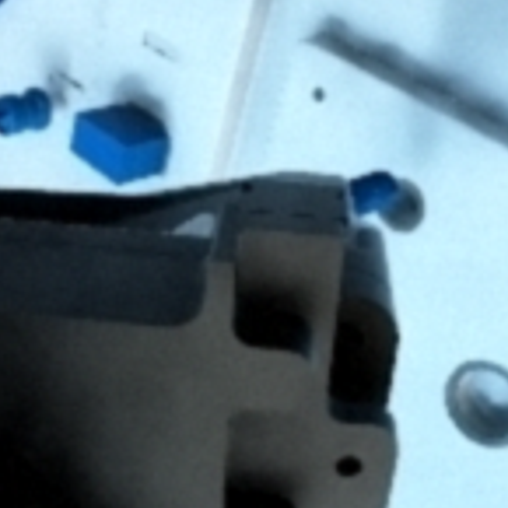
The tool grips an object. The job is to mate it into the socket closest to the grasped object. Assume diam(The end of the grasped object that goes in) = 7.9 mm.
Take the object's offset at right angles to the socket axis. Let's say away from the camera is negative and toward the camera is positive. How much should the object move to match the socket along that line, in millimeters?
-5 mm
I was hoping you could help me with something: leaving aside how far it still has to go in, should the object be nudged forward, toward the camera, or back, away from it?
back
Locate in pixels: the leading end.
(384, 188)
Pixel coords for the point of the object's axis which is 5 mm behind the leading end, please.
(368, 193)
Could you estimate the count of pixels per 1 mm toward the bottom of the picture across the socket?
4.5
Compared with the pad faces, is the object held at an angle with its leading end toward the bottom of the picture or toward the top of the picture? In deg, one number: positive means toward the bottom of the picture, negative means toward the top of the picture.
0.0
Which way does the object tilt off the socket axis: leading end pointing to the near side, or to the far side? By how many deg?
near side, 7.1°
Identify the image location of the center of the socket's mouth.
(400, 205)
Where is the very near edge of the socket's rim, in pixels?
(415, 199)
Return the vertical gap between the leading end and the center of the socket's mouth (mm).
11 mm
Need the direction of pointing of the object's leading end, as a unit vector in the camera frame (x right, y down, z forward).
[0.67, -0.25, 0.69]
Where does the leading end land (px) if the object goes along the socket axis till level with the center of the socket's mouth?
(410, 177)
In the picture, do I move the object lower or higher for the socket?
Move it lower in the picture.
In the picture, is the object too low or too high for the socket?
It's too high in the picture.
